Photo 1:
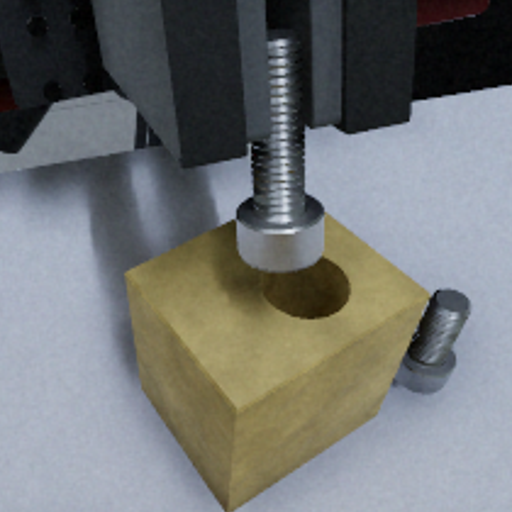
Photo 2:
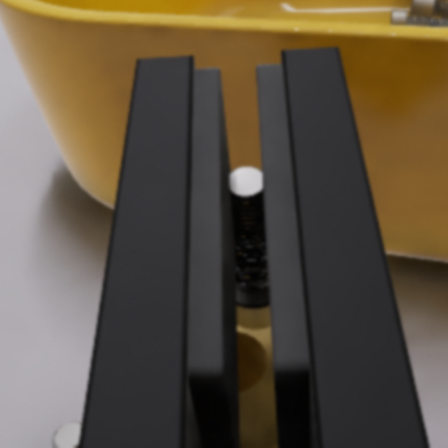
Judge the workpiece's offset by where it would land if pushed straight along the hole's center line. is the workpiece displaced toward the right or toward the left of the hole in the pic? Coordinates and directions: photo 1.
toward the left
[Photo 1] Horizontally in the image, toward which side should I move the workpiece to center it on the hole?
The right.
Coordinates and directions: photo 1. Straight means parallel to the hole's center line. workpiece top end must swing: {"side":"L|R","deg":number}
{"side":"R","deg":8}
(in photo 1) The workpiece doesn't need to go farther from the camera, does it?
Yes, it does.
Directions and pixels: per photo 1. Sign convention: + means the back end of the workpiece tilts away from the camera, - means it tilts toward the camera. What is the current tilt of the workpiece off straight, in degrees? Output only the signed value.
+12
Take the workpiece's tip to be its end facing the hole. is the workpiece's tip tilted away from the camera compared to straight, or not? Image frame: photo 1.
no
